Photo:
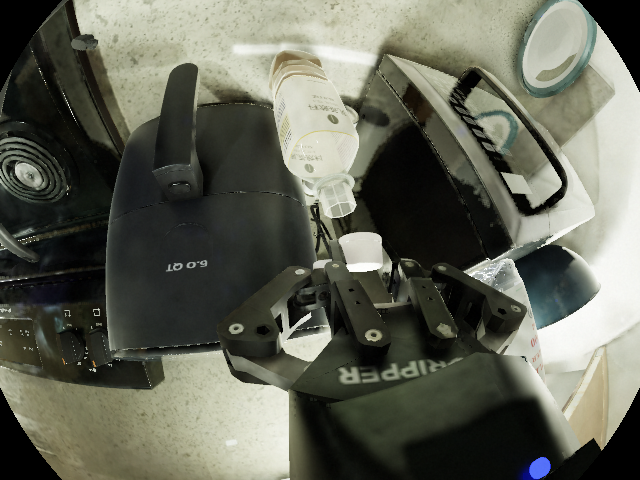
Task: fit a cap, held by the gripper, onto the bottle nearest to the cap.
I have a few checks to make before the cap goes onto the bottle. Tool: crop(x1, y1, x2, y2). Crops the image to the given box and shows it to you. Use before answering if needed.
crop(290, 190, 400, 300)
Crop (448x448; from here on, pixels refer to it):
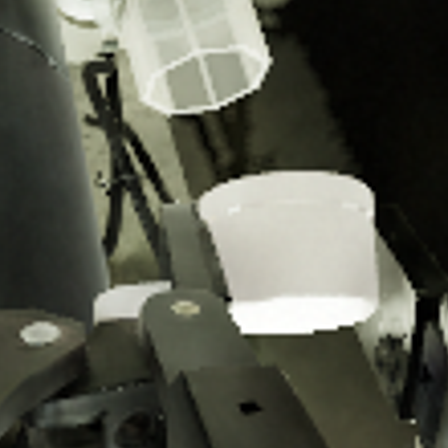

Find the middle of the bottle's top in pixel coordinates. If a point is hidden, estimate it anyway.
(206, 81)

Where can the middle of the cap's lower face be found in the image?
(285, 201)

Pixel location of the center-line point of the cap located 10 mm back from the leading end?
(288, 258)

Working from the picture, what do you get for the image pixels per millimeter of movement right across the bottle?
5.7

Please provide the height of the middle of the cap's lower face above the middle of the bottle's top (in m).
0.0252 m

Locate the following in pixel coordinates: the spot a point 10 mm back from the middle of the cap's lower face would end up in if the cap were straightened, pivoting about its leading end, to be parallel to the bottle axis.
(302, 256)

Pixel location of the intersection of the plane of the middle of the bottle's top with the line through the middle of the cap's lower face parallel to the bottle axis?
(243, 72)

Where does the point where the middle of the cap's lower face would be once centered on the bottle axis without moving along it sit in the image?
(245, 211)

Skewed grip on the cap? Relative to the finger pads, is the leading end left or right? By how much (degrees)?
0 degrees

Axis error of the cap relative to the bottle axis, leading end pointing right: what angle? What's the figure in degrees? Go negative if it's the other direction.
13

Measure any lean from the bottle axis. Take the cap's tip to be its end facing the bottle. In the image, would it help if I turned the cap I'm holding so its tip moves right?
No

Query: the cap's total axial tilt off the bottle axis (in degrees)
13 degrees
